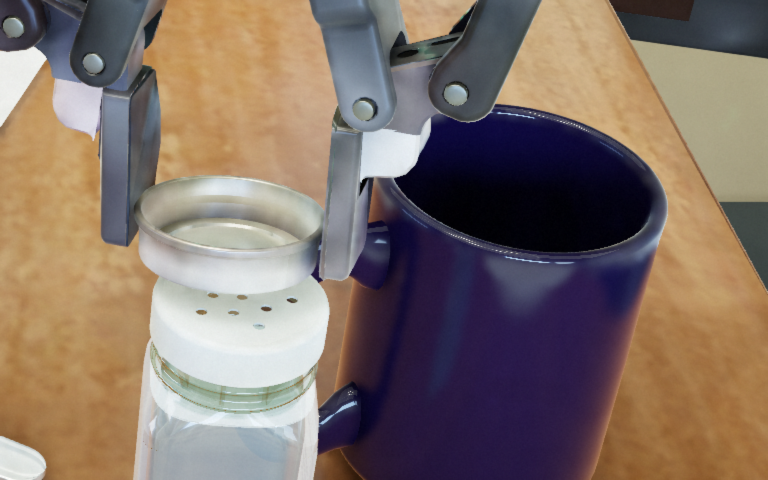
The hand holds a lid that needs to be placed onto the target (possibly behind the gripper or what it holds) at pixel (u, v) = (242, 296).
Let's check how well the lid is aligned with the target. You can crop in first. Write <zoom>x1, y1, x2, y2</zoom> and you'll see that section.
<zoom>40, 30, 380, 370</zoom>
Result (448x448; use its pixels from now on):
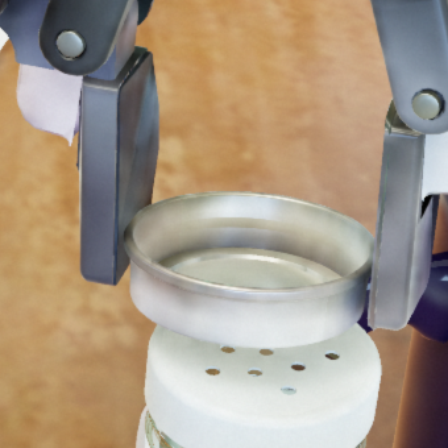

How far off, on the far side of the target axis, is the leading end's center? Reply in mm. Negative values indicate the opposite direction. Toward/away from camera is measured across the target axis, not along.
6.1

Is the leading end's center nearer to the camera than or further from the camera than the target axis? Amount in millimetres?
further, 6.1 mm

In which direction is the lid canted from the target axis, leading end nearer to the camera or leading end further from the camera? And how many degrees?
nearer, 10.2 deg

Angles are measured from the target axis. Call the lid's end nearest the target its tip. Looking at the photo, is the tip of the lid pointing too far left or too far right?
It's pointing too far right.
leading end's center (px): [247, 298]
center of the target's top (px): [266, 351]
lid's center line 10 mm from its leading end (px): [251, 245]
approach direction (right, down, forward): [-0.14, 0.82, 0.55]
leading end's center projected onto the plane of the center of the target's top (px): [244, 328]
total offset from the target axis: 7.5 mm
